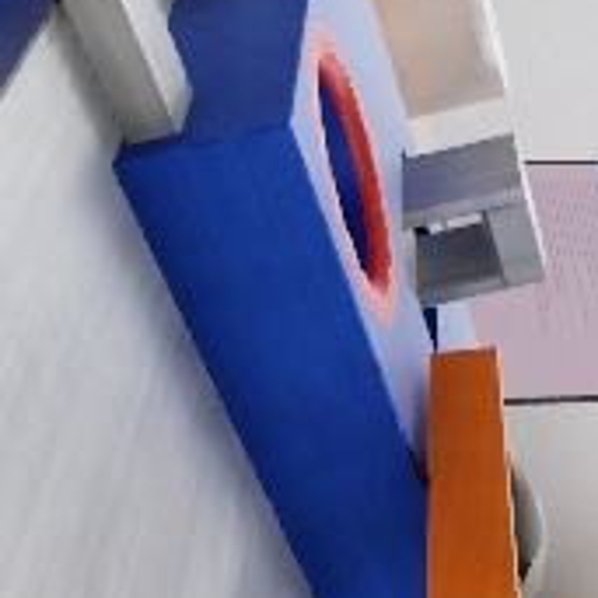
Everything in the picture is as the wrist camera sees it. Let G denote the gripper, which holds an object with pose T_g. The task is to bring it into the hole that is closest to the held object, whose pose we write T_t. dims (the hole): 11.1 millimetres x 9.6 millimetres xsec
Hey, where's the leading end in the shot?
(465, 364)
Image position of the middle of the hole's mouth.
(448, 253)
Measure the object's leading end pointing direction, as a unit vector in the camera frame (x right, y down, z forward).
[-0.06, -0.50, 0.86]
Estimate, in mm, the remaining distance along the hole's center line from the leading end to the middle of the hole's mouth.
22.7 mm
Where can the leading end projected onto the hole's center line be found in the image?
(455, 366)
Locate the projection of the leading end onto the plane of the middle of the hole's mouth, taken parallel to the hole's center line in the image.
(456, 252)
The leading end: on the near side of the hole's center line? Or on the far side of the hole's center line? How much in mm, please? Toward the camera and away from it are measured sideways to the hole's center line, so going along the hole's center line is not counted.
Near side, 0.2 mm
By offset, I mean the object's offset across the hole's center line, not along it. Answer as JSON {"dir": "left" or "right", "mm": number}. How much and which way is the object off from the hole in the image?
{"dir": "right", "mm": 1.2}
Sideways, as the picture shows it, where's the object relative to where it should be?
Too far right
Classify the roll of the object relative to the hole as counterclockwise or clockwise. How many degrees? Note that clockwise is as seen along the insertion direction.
Clockwise, 9 degrees
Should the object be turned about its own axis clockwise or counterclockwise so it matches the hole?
Counterclockwise
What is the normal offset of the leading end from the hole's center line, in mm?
1.2 mm
